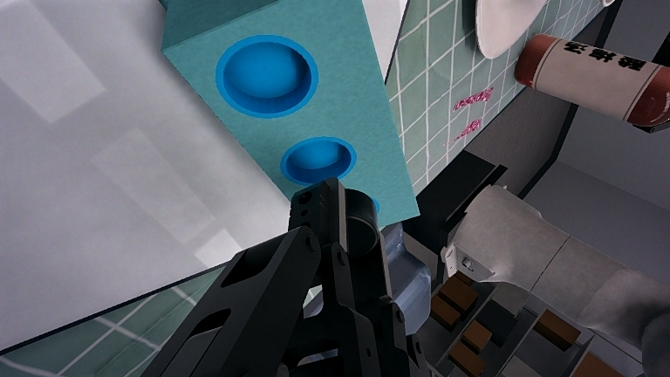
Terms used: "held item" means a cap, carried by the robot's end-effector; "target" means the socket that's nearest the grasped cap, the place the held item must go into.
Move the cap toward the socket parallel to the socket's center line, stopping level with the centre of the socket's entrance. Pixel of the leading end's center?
(332, 161)

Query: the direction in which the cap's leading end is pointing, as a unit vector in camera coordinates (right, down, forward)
[-0.02, -0.69, 0.72]

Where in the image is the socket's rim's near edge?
(313, 141)

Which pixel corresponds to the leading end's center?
(343, 211)

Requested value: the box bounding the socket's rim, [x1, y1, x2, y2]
[285, 140, 351, 183]

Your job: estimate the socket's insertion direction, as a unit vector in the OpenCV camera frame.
[-0.17, -0.81, 0.56]

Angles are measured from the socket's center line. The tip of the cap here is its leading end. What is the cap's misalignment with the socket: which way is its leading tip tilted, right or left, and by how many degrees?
Right, 7 degrees

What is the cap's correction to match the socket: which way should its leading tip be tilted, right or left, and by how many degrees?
Left, 7 degrees

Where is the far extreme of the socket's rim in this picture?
(323, 182)

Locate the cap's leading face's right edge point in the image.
(376, 208)

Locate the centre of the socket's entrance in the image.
(318, 163)

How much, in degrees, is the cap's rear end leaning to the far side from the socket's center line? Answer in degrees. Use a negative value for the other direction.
-12

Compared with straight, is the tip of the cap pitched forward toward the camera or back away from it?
The tip is pitched back away from the camera.
